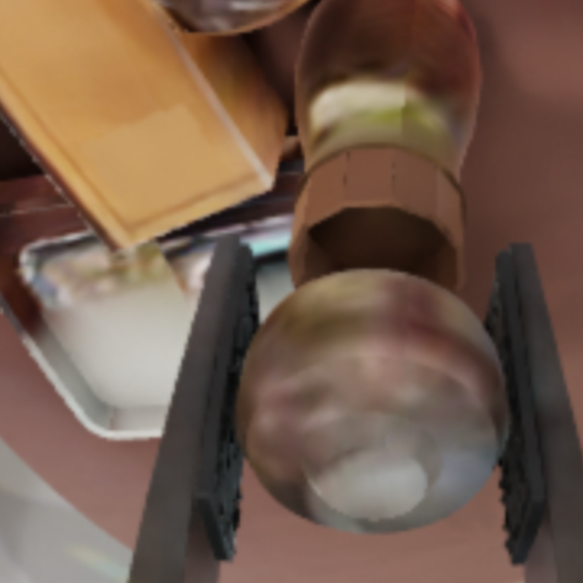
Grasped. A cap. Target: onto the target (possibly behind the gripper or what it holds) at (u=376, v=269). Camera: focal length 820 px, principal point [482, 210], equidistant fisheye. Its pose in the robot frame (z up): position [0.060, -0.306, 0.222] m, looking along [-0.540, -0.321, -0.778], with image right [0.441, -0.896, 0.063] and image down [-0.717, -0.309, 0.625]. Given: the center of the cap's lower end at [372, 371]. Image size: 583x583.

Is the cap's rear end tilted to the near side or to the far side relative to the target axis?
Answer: near side
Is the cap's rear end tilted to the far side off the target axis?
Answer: no
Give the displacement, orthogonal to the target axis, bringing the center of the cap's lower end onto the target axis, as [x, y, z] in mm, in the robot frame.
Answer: [-7.4, -2.5, 0.0]
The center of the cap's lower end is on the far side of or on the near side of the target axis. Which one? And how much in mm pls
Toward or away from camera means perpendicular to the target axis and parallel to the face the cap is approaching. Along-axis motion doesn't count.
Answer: 8 mm to the near side
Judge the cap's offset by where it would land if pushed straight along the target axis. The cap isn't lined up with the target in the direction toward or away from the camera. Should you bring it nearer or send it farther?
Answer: Farther
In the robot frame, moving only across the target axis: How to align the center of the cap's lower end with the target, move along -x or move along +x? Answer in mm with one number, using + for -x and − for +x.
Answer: 7
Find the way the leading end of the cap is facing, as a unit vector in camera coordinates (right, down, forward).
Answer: [-0.10, -0.46, 0.88]
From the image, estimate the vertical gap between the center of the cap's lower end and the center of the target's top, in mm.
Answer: 34
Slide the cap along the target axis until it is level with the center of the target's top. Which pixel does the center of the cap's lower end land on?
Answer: [378, 240]
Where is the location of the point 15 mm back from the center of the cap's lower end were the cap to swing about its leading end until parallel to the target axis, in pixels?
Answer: [369, 444]
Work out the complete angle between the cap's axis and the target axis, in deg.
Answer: 11
